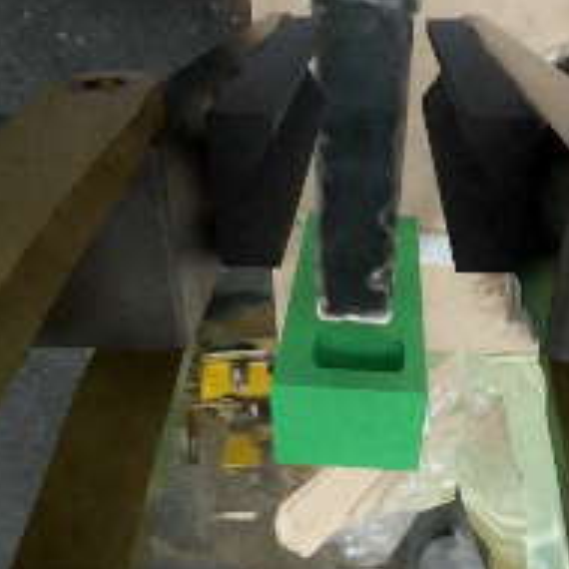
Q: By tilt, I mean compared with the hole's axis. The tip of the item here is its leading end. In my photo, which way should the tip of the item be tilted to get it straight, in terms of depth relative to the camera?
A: Toward the camera

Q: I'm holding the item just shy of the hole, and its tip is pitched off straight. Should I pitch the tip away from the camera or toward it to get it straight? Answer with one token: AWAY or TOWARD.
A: TOWARD

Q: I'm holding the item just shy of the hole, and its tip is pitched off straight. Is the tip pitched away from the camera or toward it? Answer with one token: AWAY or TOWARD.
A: AWAY

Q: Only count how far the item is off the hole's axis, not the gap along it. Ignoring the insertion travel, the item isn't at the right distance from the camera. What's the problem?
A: It's too far from the camera.

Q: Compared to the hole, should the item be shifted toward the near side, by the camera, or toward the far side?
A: Toward the near side, 3.4 mm.

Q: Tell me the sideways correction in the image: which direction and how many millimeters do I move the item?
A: Right, 1.8 mm
